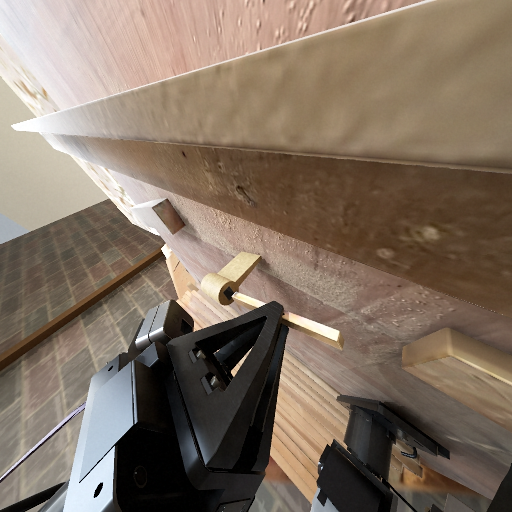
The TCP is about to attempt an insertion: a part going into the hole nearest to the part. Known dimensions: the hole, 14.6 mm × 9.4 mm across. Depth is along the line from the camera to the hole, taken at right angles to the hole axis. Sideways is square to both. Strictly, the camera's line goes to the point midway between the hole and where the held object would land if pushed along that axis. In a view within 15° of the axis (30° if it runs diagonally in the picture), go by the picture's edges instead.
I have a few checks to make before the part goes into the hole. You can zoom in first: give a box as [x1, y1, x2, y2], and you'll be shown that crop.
[180, 240, 280, 340]
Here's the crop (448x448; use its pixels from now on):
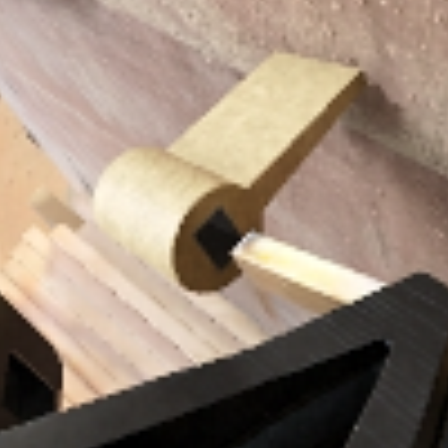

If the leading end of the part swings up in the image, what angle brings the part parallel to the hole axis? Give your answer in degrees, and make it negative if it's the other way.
5

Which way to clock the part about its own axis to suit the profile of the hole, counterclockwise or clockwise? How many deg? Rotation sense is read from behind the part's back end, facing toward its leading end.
Unclear from this view: probably between 7° clockwise and 22° counterclockwise. A closer look or another angle would help.
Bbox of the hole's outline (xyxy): [193, 206, 245, 271]
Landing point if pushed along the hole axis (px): [219, 240]
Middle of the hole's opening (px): [220, 239]

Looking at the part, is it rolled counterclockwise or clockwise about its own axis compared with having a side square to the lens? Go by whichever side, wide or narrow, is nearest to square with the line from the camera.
Clockwise
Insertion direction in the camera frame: [-0.72, -0.17, 0.67]
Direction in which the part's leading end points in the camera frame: [-0.75, -0.09, 0.65]
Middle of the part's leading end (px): [249, 257]
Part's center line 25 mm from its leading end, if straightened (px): [323, 299]
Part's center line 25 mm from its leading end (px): [327, 289]
